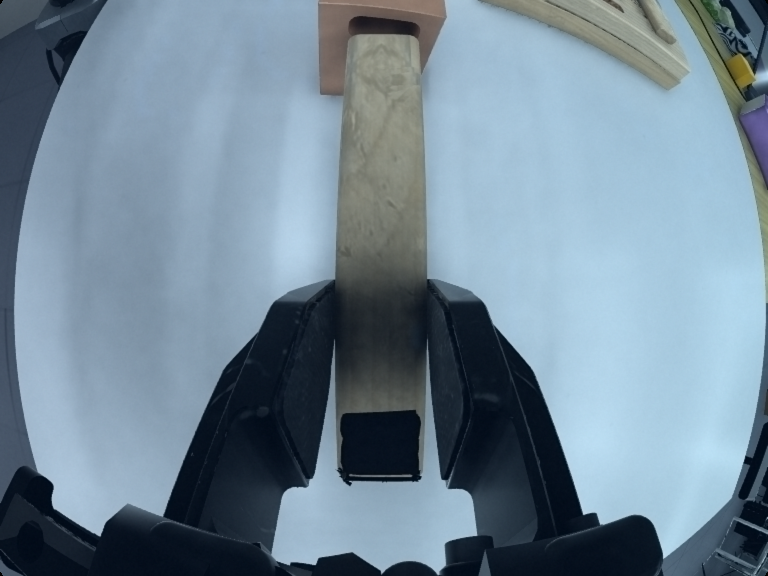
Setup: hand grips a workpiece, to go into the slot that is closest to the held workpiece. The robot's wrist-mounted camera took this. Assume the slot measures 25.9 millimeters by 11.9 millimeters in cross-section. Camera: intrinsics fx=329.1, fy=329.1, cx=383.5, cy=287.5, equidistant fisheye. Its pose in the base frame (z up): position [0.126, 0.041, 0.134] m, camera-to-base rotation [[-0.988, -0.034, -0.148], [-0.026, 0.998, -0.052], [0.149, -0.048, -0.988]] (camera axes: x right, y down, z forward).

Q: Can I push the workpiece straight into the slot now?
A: Not yet. Turn the workpiece 8° clockwise, as seen from its rear end. Then push it straight in.
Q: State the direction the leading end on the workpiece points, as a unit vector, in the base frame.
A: [0.02, -1.00, -0.01]
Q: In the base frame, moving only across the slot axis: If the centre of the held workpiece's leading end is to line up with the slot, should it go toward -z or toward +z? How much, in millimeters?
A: 0.2 mm -z
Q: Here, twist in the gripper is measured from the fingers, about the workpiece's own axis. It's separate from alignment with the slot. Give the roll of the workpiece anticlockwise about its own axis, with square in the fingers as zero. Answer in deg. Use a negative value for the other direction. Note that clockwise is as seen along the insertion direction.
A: -2
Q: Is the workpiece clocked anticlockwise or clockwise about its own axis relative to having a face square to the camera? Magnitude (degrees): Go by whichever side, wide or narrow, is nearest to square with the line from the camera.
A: 0°
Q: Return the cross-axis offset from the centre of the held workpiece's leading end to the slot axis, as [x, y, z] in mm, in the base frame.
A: [-0.1, 0.0, -0.2]
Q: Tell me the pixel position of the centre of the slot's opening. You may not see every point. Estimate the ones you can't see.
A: [384, 29]
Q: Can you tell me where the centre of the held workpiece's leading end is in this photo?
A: [383, 42]
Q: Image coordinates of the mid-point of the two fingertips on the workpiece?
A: [381, 286]
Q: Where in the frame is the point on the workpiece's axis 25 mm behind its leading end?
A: [382, 95]
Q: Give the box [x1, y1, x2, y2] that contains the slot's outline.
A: [348, 16, 420, 43]
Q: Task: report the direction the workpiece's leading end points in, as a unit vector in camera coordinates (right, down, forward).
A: [0.01, -1.00, 0.05]
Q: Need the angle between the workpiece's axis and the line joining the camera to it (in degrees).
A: 44
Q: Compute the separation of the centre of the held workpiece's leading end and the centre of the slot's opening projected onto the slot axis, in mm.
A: 7.7
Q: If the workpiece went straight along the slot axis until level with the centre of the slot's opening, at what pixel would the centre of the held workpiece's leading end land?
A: [384, 29]
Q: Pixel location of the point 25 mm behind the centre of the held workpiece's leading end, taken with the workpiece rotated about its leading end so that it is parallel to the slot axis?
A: [381, 95]
